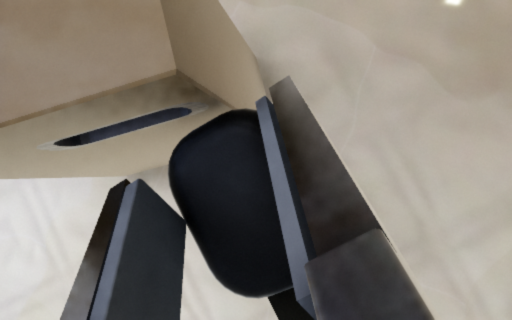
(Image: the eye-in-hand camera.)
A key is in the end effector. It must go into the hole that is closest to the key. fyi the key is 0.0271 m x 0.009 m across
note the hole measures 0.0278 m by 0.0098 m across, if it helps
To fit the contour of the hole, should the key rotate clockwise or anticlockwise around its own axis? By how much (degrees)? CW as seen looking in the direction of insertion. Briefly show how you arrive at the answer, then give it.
Across its leading end, its midline runs from (174, 141) to (245, 101)
Matched to the hole, that would run from (171, 142) to (247, 101)
So it's rolled about 10° anticlockwise
Answer: clockwise, 10°
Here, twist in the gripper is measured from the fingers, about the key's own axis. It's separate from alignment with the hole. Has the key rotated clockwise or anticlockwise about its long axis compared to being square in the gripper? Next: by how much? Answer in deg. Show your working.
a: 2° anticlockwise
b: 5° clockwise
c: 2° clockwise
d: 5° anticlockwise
Across its leading end, its midline runs from (174, 141) to (245, 101)
Square in the fingers, that would run from (172, 142) to (246, 101)
So it's rolled about 5° anticlockwise
Answer: d
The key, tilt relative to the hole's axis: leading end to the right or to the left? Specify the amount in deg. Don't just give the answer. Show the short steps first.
Leading end at (208, 122)
30 mm back along its center line: (276, 258)
If it were straight, that would be at (244, 271)
The difference has a component of 34.1 px to the right
At about 5.1 px/mm, that's 34.1 / 5.1 = 6.7 mm
Its back end leans asin(6.7 / 30) = 13° that way, so its leading end points to the left
Answer: left, 13°
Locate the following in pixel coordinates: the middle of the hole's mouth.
(123, 128)
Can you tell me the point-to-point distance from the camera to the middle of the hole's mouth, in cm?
8.7 cm
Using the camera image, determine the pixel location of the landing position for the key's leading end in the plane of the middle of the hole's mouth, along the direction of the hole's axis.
(205, 108)
